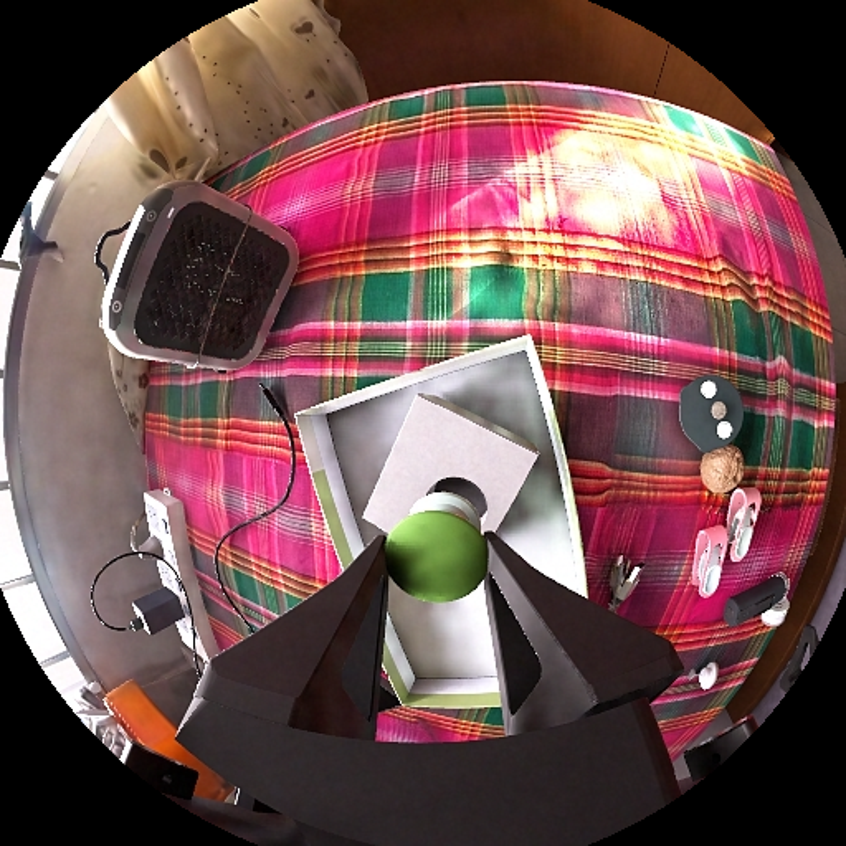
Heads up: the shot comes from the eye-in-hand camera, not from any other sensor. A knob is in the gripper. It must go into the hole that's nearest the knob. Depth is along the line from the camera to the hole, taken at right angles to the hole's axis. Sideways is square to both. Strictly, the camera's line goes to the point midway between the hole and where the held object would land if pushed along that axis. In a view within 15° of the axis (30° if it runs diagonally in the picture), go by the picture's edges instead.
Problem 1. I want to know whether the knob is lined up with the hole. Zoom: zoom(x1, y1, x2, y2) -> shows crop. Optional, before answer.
zoom(380, 420, 560, 600)
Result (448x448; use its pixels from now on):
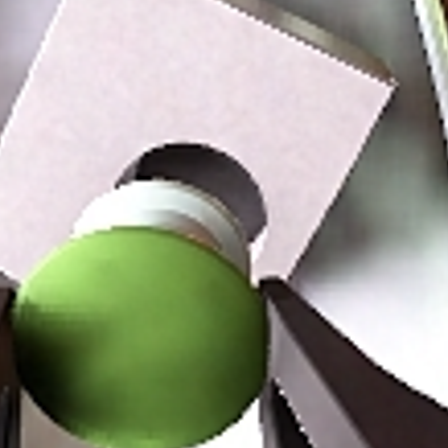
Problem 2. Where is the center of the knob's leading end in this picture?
[159, 265]
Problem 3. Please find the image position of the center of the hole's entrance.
[186, 219]
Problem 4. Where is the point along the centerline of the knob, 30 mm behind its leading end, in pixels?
[138, 350]
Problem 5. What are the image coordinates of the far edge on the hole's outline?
[149, 280]
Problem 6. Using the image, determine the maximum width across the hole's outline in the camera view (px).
159 px
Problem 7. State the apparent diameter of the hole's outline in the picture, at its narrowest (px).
148 px
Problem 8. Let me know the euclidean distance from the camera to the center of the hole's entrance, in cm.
16.3 cm
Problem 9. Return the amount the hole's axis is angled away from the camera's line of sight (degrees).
21 deg
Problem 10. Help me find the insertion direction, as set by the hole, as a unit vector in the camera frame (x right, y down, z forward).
[0.28, -0.05, 0.96]
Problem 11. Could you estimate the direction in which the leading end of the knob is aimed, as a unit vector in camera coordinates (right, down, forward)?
[0.15, -0.07, 0.99]
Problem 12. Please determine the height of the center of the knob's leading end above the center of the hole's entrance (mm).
31.5 mm
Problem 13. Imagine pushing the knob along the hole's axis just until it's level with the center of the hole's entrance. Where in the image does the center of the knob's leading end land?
[192, 210]
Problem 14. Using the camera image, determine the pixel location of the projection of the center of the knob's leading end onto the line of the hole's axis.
[152, 276]
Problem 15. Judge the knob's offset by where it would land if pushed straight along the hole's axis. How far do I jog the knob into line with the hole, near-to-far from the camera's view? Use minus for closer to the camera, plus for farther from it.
+2.4 mm
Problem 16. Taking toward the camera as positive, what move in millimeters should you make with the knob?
-2.4 mm
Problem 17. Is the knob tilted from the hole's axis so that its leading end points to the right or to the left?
Left
